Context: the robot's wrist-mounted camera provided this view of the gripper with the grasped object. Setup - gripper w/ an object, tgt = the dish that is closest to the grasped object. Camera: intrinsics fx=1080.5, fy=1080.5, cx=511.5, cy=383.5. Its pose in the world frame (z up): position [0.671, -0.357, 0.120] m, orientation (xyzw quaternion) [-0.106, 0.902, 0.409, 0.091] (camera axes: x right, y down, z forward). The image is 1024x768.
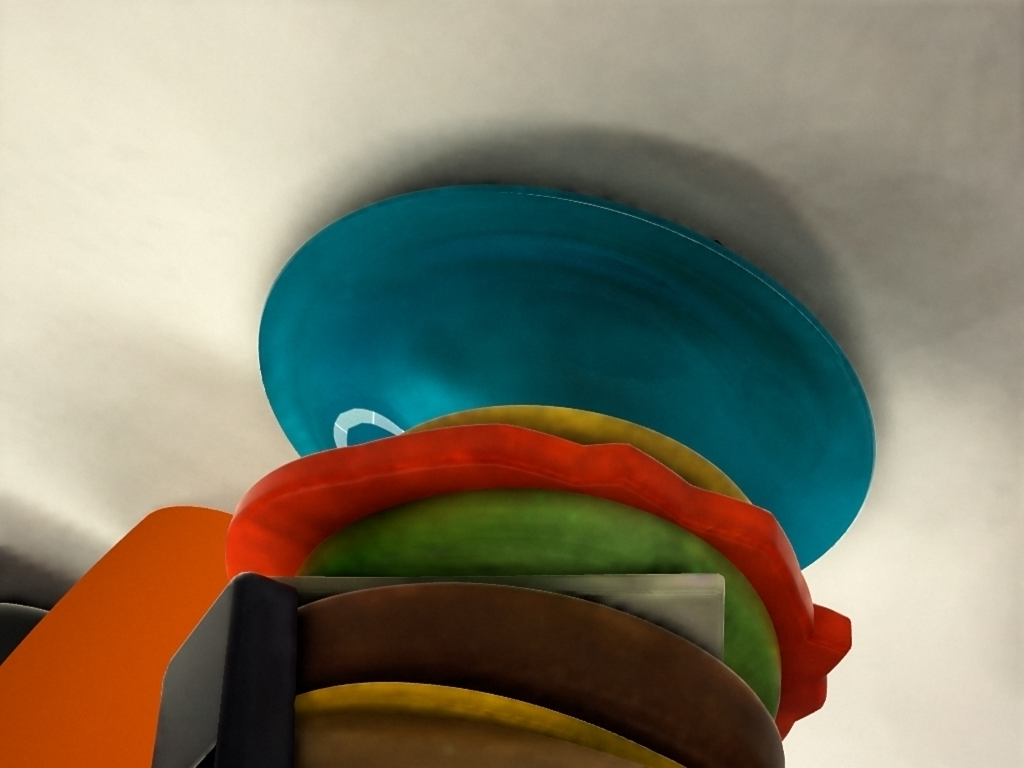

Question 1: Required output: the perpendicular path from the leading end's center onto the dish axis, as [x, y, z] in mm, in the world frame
[4.8, 5.3, 0.0]
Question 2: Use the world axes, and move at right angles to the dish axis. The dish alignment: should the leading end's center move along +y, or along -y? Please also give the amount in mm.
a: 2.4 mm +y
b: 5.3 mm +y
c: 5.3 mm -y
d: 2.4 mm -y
b
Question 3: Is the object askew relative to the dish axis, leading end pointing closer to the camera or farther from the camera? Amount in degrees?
1° farther
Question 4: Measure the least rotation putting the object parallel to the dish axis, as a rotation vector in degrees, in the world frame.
[-1, 5, 0]
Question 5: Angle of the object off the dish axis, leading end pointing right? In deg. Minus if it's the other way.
-5
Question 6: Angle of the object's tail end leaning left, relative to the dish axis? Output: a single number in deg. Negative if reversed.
-5
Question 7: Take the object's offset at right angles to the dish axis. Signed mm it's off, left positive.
-4.7 mm
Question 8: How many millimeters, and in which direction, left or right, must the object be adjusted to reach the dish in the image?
4.7 mm, left
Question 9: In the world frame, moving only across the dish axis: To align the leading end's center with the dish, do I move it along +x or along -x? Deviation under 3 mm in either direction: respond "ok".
+x
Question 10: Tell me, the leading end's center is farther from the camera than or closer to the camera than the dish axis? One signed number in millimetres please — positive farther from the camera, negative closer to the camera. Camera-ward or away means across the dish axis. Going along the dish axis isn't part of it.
-5.4
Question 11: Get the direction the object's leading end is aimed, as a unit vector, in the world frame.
[0.09, 0.01, -1.00]
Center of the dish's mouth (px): x=549, y=439
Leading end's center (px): x=554, y=533
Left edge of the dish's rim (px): x=282, y=361
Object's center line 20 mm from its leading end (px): x=533, y=657
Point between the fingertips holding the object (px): x=478, y=651
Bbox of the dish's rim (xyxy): [283, 220, 842, 597]
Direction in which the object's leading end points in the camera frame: [0.17, -0.73, 0.66]
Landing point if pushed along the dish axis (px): x=583, y=427
